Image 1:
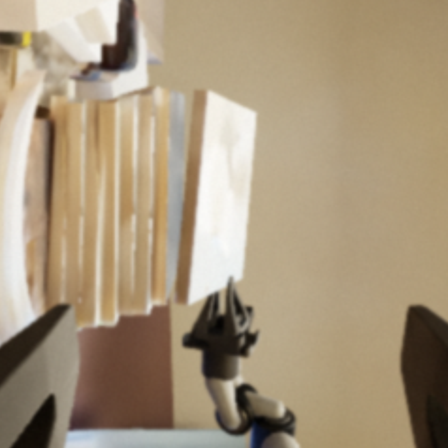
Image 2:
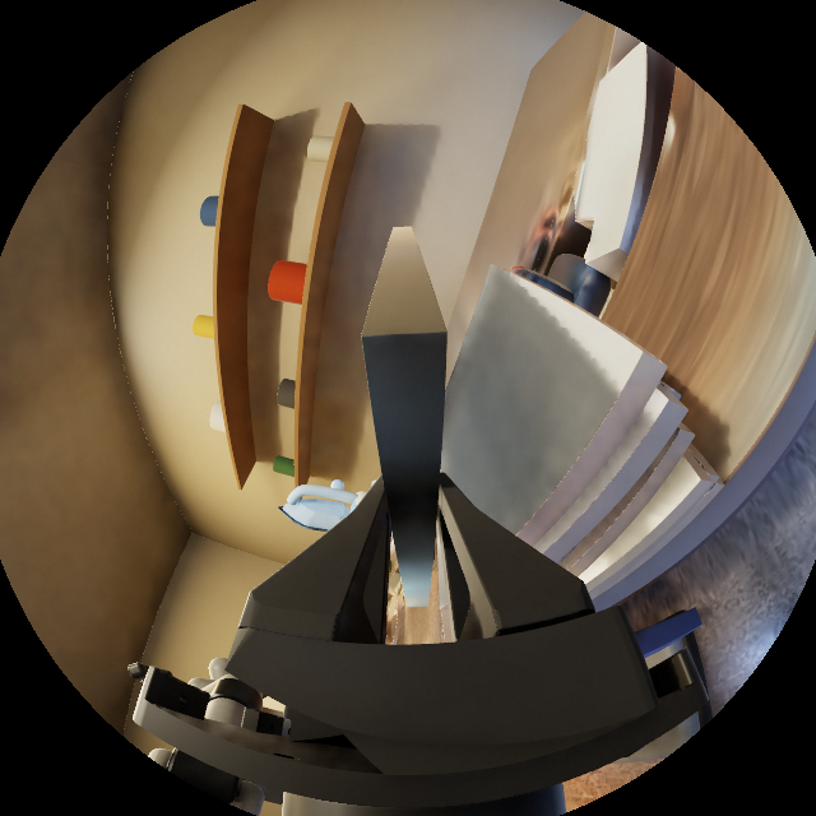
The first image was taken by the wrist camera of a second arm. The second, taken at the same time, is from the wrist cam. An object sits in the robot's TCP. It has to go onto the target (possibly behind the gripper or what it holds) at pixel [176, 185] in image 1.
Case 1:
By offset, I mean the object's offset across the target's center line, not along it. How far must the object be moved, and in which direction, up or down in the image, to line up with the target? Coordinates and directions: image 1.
11.0 mm up
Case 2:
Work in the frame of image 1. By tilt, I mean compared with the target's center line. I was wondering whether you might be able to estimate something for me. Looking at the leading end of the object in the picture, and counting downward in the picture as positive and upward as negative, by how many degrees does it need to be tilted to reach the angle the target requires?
+4°
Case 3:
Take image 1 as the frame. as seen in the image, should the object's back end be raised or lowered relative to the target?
it should be raised.
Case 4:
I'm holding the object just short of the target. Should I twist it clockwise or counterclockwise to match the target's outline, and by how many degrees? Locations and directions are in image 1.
Counterclockwise, 6 degrees.
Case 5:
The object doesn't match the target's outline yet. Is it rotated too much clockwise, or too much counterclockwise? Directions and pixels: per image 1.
It's rotated too much clockwise.
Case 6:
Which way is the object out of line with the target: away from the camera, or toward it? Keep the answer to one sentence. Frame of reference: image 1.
It is out of line away from the camera.
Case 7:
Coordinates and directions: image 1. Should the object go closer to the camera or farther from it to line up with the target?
Closer
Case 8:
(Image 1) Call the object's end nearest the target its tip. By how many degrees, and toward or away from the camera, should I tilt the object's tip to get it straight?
16 degrees, toward the camera.
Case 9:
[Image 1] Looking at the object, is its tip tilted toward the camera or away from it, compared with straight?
away
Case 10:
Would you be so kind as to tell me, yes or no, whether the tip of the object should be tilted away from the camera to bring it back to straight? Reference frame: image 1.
No
